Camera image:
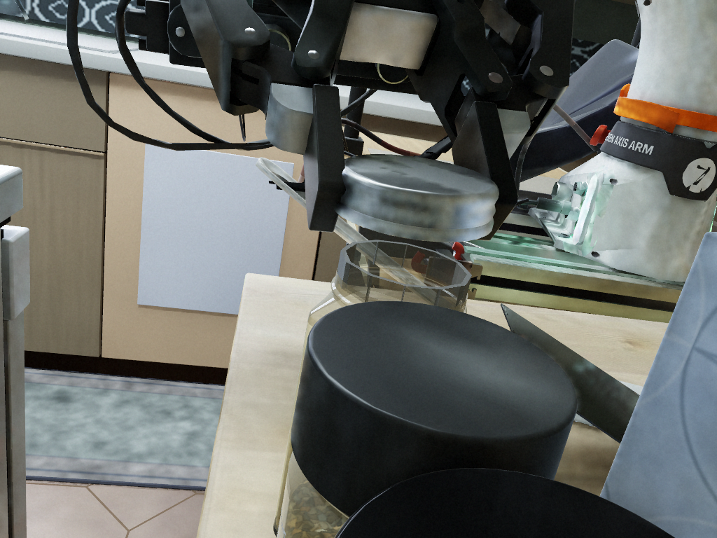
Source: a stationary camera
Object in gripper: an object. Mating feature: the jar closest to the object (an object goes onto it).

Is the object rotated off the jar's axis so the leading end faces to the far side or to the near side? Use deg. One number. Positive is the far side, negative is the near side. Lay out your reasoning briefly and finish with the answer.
If it were straight, the object would be seen about 76° from end-on
It's seen about 74° from end-on
Its back end leans 76 - 74 = 2° to the near side, so its leading end points to the far side
Answer: 2

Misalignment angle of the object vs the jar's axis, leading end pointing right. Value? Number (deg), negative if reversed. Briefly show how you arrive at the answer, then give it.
Leading end at [411, 213]
10 mm back along its center line: [417, 177]
If it were straight, that would be at [419, 177]
The difference has a component of 1.6 px left
At about 3.73 px/mm, that's 1.6 / 3.73 = 0.4 mm
Its back end leans asin(0.4 / 10) = 2° that way, so its leading end points right
Answer: 2

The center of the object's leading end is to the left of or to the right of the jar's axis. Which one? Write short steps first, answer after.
Leading end at [411, 213], jar at [405, 262]
Gap along the axis ≈ 15.4 mm
Pushed straight on, it lands at [400, 265]
Its miss has a component of 4.5 px left
Scale that way ≈ 3.5 px/mm
Offset = 4.5 / 3.5 = 1.3 mm
Answer: Left

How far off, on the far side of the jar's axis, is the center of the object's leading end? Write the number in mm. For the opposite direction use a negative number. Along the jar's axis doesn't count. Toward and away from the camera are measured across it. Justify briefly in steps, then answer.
Leading end at [411, 213], jar at [405, 262]
Gap along the axis ≈ 15.4 mm
Pushed straight on, it lands at [400, 265]
Its miss has a component of 4.4 px to the near side
Scale that way ≈ 1.11 px/mm
Offset = 4.4 / 1.11 = 4.0 mm
Answer: -4.0

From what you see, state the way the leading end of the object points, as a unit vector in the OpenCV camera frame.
[-0.12, 0.92, 0.38]

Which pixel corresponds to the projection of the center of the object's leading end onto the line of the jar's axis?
[416, 211]
